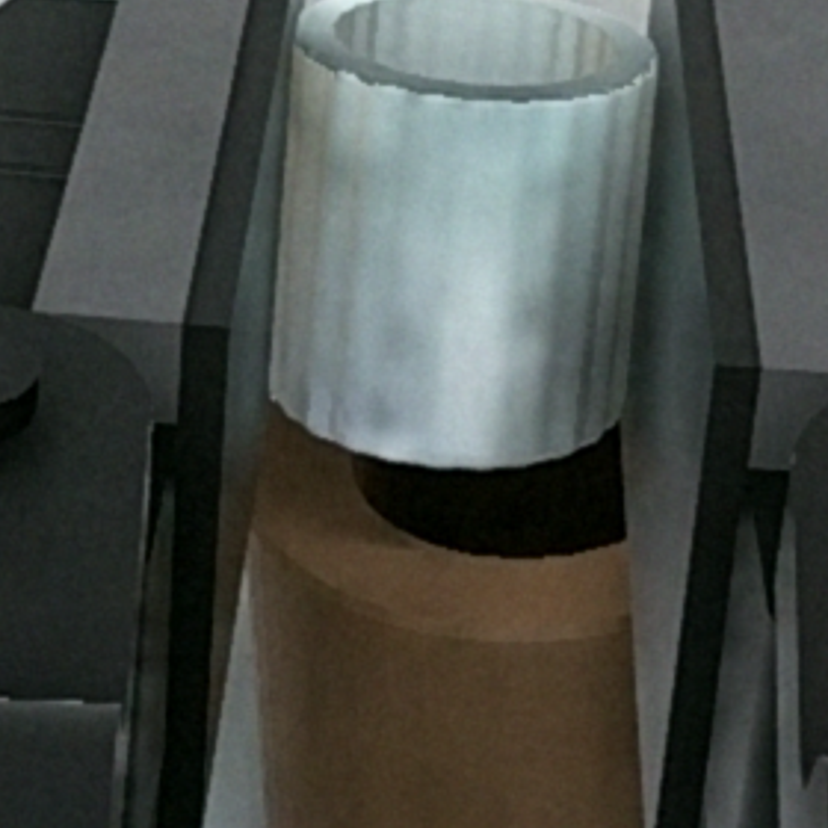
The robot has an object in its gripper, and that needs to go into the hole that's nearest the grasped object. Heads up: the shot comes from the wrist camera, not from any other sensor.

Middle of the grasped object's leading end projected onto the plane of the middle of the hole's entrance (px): [450, 544]
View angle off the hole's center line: 56°
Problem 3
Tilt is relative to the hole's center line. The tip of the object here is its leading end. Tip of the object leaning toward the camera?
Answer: Yes
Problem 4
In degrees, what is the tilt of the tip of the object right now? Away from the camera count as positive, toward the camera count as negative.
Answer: -9°
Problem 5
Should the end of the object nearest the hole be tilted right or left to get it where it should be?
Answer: right
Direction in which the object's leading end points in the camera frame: [-0.09, 0.95, 0.29]
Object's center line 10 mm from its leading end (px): [463, 182]
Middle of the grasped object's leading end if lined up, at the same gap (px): [524, 311]
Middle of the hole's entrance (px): [528, 453]
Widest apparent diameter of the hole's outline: 355 px
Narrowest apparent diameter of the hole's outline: 201 px
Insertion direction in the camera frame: [0.03, 0.90, 0.44]
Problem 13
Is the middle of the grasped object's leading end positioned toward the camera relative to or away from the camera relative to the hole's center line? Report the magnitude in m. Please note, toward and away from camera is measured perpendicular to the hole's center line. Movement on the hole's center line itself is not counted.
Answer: 0.0069 m toward
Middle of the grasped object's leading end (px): [443, 398]
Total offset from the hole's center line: 0.0078 m
